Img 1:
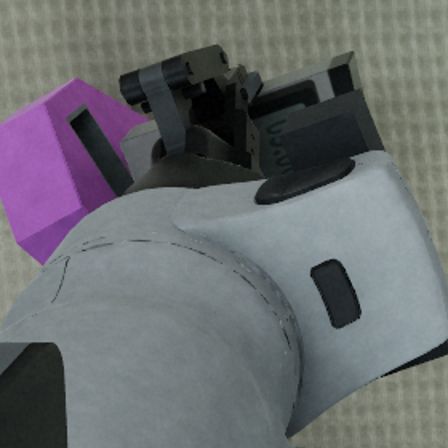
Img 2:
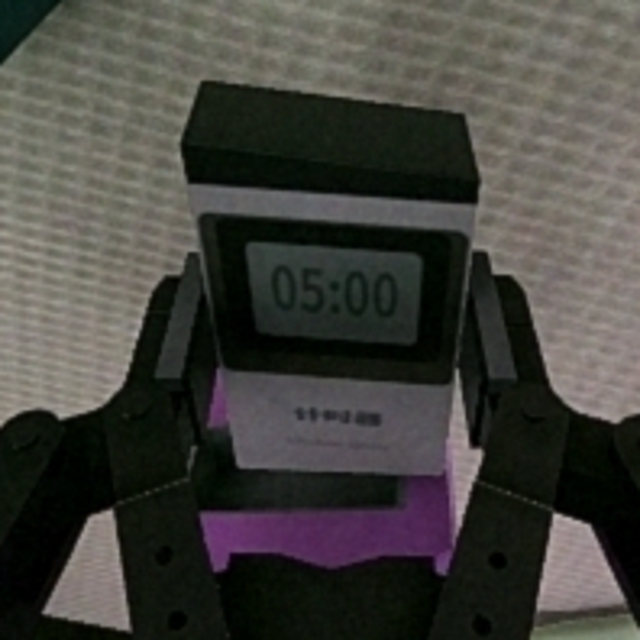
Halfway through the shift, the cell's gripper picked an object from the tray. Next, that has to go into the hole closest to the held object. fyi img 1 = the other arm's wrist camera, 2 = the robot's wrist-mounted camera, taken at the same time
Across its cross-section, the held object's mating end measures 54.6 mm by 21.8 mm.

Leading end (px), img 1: [147, 191]
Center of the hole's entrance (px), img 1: [114, 172]
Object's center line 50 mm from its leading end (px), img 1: [255, 157]
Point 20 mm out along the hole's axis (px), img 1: [154, 150]
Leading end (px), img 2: [340, 435]
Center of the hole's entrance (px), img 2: [291, 464]
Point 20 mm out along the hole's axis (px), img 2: [274, 419]
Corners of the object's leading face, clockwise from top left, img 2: [246, 397], [435, 404], [443, 477], [236, 469]
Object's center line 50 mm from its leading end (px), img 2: [344, 310]
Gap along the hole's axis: 0.60 cm
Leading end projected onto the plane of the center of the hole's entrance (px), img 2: [344, 448]
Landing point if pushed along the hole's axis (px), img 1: [135, 197]
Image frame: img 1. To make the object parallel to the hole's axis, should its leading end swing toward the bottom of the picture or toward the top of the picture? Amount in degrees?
Down, 12°
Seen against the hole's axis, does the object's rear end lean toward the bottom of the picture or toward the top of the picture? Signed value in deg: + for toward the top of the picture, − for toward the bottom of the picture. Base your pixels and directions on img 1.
-12
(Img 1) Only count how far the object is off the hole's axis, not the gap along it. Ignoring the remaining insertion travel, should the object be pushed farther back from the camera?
No.
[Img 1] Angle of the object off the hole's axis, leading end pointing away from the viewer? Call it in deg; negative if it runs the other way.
0
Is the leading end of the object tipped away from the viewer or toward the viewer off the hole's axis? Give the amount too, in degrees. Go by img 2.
Away, 6°
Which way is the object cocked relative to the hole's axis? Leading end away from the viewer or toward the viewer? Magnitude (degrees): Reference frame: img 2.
Away, 6°
